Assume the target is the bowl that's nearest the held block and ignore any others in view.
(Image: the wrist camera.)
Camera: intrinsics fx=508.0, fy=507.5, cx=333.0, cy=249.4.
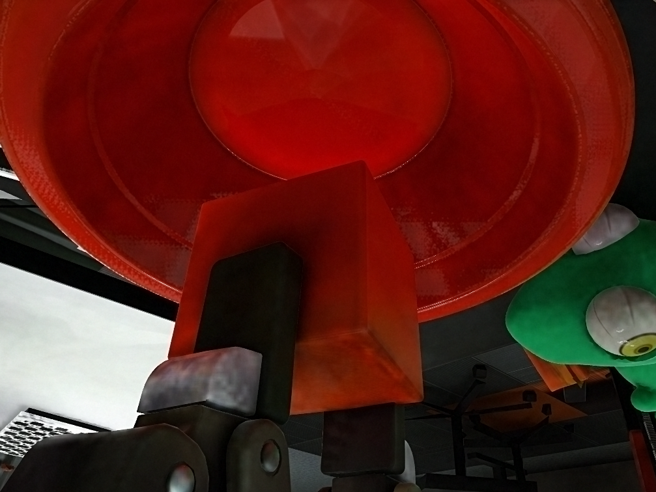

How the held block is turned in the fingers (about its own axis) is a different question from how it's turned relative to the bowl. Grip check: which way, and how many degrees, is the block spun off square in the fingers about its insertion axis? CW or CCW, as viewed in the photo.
CW 8°
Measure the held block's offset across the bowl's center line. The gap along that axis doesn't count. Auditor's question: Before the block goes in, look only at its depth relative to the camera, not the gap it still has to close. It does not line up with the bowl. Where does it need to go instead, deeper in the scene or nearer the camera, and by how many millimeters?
Nearer the camera, 1.7 mm
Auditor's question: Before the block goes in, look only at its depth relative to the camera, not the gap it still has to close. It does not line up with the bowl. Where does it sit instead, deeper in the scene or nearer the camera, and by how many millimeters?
Deeper in the scene, 1.7 mm
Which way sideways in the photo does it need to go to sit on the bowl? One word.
left
